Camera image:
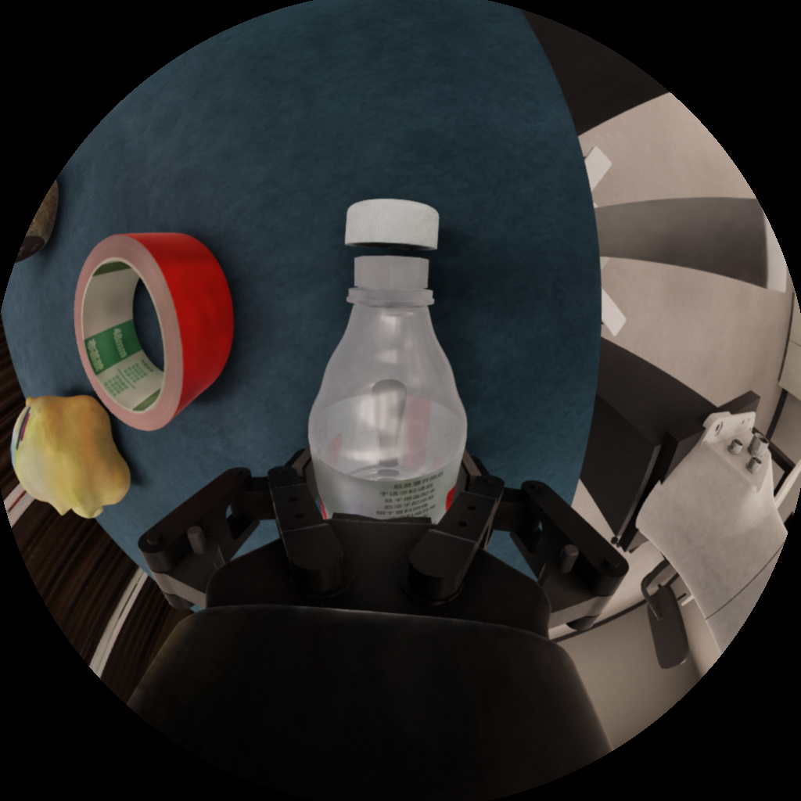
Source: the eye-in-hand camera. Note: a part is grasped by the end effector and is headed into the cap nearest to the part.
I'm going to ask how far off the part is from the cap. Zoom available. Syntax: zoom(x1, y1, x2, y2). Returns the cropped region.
zoom(250, 160, 540, 450)
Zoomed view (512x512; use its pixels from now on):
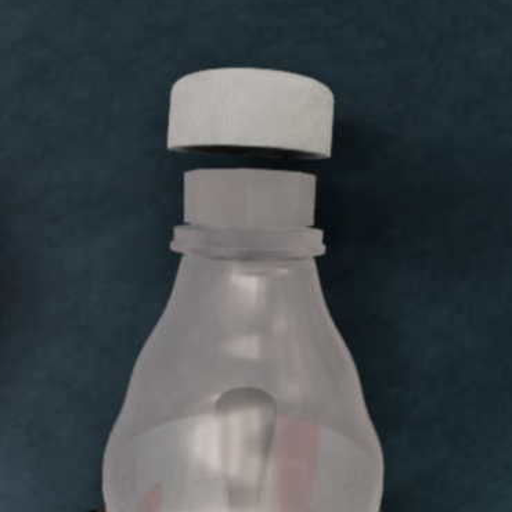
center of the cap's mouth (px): (248, 151)
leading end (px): (250, 172)
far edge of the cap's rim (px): (248, 155)
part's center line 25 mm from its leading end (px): (246, 290)
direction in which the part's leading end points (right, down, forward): [0.04, -0.90, -0.44]
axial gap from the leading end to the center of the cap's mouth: 4.2 mm
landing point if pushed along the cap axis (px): (251, 152)
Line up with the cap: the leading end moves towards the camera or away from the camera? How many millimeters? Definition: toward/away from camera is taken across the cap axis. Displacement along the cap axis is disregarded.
Can't tell exactly from this view: somewhere between 7.0 mm towards and 12.0 mm away. A closer look or another angle would help.
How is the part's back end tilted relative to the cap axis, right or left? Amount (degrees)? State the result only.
1 deg right
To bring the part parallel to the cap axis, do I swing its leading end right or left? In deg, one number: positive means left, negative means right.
-1
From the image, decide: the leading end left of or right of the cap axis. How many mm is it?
0.5 mm right
